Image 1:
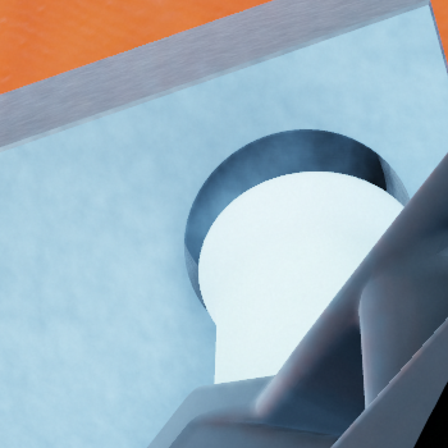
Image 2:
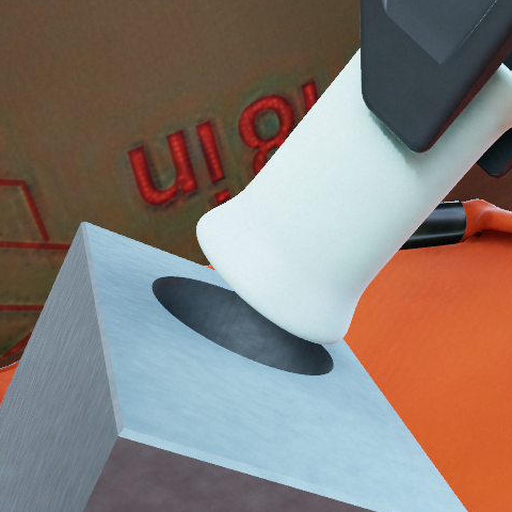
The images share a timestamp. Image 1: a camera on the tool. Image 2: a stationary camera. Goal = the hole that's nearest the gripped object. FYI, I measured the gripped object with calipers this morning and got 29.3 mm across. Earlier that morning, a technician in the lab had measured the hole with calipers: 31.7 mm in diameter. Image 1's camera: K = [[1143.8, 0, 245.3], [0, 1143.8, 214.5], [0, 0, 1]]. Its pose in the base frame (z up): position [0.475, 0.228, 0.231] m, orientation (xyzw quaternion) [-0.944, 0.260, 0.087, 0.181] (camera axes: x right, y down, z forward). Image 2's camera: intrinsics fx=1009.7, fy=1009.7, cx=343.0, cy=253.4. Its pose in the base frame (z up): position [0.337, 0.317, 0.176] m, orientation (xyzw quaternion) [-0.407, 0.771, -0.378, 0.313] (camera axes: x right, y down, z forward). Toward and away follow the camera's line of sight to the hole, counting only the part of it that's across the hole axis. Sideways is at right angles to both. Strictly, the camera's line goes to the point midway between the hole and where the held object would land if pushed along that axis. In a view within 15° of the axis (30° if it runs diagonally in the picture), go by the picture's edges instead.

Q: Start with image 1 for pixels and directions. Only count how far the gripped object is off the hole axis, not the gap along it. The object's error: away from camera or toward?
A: Away from the camera.

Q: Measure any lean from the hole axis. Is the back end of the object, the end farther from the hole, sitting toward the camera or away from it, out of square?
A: Away from it

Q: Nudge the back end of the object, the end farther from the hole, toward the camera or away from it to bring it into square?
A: Toward the camera

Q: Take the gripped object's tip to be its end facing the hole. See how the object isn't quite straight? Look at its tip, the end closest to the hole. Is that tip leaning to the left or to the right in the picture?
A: Right

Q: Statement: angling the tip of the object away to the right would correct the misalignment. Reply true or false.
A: false

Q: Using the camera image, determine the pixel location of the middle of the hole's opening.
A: (301, 243)

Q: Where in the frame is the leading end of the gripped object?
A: (312, 267)

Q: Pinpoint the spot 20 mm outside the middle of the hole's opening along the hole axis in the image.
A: (327, 298)

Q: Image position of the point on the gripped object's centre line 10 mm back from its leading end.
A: (316, 313)

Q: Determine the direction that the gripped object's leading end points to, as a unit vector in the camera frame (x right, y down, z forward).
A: [0.00, -0.52, 0.86]

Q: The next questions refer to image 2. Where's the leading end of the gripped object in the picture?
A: (268, 282)

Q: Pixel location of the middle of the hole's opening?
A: (244, 323)

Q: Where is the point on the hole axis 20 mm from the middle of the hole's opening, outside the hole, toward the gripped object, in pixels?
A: (298, 212)

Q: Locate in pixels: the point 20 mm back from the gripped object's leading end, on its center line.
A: (348, 188)

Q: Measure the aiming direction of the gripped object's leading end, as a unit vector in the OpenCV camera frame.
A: [-0.63, 0.73, 0.25]

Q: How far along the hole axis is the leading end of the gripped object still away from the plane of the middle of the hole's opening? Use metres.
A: 0.0078 m

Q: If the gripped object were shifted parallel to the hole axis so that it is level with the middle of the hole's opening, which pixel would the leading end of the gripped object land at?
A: (248, 324)

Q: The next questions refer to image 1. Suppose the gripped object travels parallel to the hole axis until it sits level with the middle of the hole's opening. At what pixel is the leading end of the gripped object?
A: (303, 247)

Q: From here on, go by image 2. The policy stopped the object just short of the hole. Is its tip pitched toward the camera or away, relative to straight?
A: Its tip is pitched away from the camera.

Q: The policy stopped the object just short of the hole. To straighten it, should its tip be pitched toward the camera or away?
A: Its tip should be pitched toward the camera.

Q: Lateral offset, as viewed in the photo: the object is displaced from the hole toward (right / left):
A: Right

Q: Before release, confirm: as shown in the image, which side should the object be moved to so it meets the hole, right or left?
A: Left
